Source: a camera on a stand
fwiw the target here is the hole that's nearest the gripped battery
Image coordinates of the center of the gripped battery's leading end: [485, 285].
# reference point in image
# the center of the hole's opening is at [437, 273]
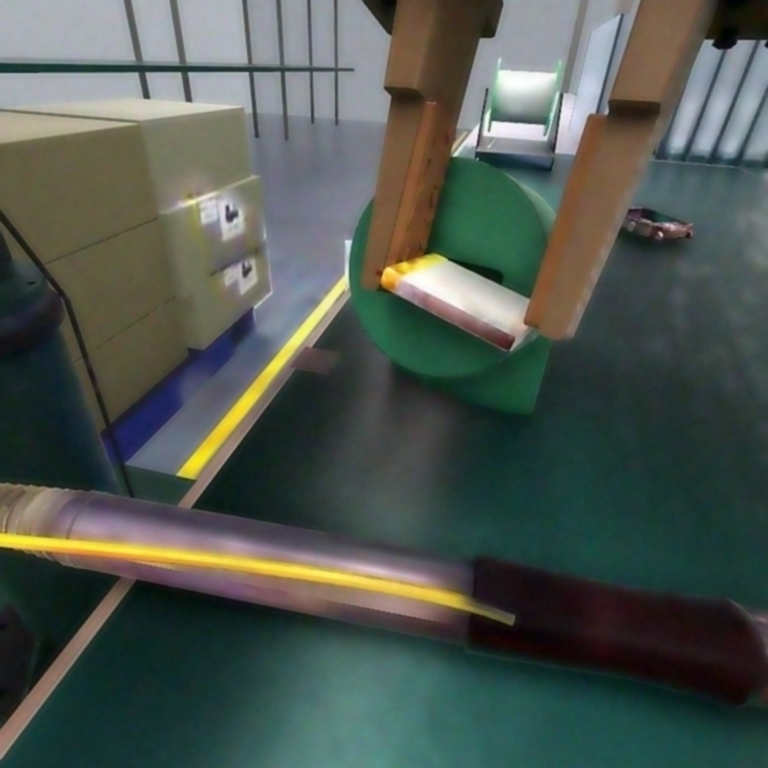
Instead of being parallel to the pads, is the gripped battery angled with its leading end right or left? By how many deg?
0°

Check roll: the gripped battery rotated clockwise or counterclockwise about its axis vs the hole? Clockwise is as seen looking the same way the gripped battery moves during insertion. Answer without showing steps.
clockwise

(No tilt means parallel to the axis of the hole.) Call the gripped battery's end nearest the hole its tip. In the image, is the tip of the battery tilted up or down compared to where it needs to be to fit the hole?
up

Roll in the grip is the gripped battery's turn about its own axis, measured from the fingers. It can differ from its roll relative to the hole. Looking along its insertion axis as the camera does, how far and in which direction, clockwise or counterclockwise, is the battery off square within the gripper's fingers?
It's 12° clockwise off square in the fingers.

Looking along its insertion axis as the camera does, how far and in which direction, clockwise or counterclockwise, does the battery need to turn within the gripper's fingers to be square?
It needs to turn 12° counterclockwise in the fingers.

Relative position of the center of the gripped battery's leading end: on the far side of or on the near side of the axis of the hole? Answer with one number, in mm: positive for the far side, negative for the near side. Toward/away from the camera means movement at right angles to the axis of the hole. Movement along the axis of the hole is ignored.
-12

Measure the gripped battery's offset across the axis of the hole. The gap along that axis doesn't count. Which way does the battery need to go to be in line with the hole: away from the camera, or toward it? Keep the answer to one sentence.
It needs to go away from the camera.

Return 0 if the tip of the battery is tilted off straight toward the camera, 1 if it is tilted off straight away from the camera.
0

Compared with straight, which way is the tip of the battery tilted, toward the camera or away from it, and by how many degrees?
Toward the camera, 3°

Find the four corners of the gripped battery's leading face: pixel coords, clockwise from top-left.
[433, 250], [549, 305], [540, 322], [427, 267]

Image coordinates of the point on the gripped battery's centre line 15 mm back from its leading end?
[457, 305]

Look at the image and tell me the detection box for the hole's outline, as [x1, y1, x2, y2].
[380, 244, 501, 303]

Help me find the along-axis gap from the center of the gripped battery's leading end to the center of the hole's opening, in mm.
2

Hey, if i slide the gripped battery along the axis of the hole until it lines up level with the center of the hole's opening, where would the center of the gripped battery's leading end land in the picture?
[488, 285]

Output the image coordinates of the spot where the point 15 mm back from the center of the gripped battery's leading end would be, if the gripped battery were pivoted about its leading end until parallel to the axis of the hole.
[460, 288]
